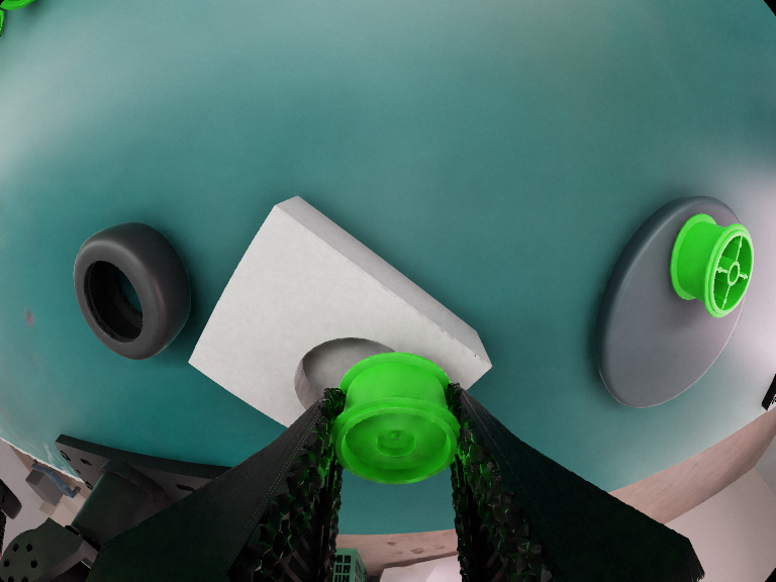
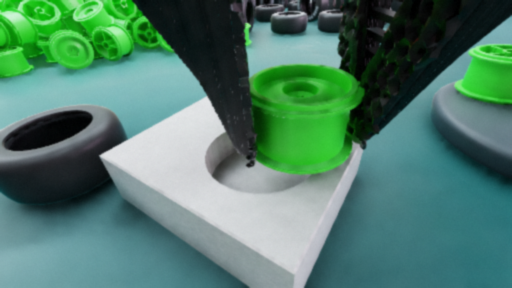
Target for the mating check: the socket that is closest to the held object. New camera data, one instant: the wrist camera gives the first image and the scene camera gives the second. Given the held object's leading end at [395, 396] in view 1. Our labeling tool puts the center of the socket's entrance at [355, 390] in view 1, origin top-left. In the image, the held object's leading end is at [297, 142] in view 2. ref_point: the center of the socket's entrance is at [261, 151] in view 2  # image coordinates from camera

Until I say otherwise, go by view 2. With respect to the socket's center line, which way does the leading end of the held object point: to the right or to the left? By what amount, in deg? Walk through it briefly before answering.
Leading end at [297, 142]
20 mm back along its center line: [300, 86]
If it were straight, that would be at [301, 86]
The difference has a component of 0.6 px to the left
At about 3.5 px/mm, that's 0.6 / 3.5 = 0.2 mm
Its tail end leans asin(0.2 / 20) = 1° that way, so its leading end points to the right
=> right, 1°
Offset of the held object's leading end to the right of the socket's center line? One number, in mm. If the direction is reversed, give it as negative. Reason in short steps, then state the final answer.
Leading end at [297, 142], socket at [261, 151]
Gap along the axis ≈ 2.4 mm
Pushed straight in, it lands at [296, 148]
Its miss has a component of 35.7 px to the right
Scale that way ≈ 2.92 px/mm
Offset = 35.7 / 2.92 = 12.2 mm
=> 12.2
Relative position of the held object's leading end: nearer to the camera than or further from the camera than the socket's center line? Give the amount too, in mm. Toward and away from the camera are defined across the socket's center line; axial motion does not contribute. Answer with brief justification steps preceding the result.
View 2: leading end at [297, 142], socket at [261, 151]
View 1: leading end at [395, 396], socket at [355, 390]
Let g be the gap along the axis, d the offset away from view 2's camera, and s the offset to the right in view 2
s ≈ 12.2 mm
In view 2 it looks 2.5 mm out along the axis: 0.79 g + 0.61 d - 0.06 s = 2.5
In view 1 it looks 0.2 mm out along the axis: 0.64 g - 0.77 d + 0.01 s = 0.2
Solving: g = 2.5 mm, d = 2.0 mm
=> further, 2.0 mm
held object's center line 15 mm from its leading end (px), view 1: [395, 432]
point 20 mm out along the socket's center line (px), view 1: [348, 438]
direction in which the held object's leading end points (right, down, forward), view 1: [0.01, -0.38, 0.92]
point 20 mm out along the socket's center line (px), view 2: [258, 97]
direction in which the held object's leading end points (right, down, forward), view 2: [0.05, 0.80, 0.59]
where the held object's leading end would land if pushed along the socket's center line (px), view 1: [395, 391]
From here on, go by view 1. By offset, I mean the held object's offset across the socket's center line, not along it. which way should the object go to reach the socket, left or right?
left
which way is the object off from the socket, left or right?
right
